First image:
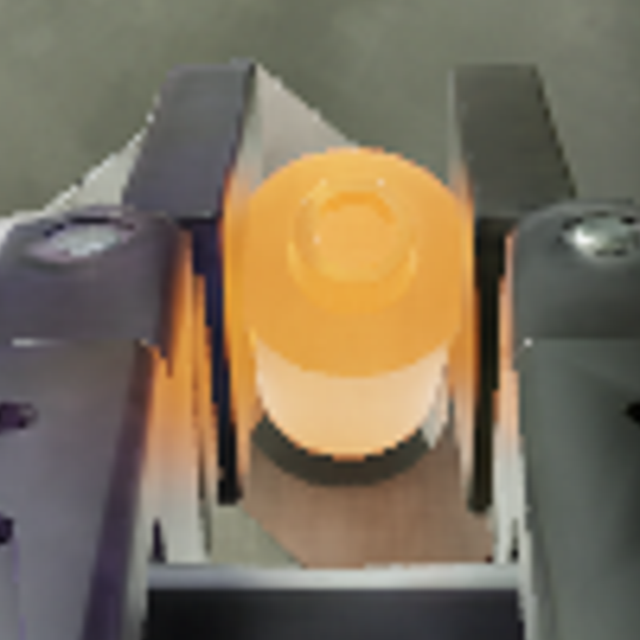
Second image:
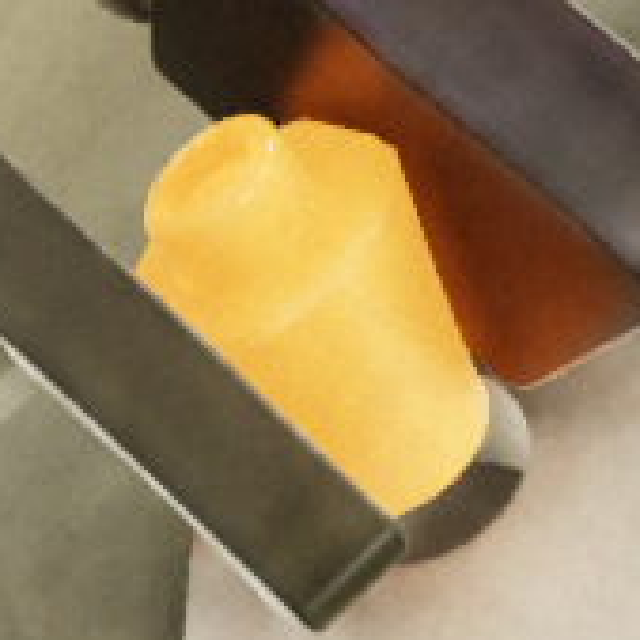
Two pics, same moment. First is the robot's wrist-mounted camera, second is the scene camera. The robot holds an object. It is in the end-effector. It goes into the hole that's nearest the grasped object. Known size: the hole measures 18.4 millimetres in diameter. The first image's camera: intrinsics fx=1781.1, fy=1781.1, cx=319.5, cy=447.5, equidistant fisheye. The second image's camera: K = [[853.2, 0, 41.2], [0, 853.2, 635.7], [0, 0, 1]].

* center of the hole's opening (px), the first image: (343, 391)
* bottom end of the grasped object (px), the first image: (347, 369)
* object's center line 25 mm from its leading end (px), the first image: (354, 246)
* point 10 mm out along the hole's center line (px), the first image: (347, 338)
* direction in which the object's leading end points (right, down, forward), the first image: [-0.01, 0.32, 0.95]
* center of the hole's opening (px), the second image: (404, 465)
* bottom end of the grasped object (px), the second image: (383, 437)
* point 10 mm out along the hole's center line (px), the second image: (365, 403)
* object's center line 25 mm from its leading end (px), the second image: (229, 213)
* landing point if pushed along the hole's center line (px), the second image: (401, 465)
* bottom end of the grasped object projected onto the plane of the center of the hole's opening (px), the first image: (345, 394)
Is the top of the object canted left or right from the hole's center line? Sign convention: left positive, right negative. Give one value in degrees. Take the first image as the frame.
0
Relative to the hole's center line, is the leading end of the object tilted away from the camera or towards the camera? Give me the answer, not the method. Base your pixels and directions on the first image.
away
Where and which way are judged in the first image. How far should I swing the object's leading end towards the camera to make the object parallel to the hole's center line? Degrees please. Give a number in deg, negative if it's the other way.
+6
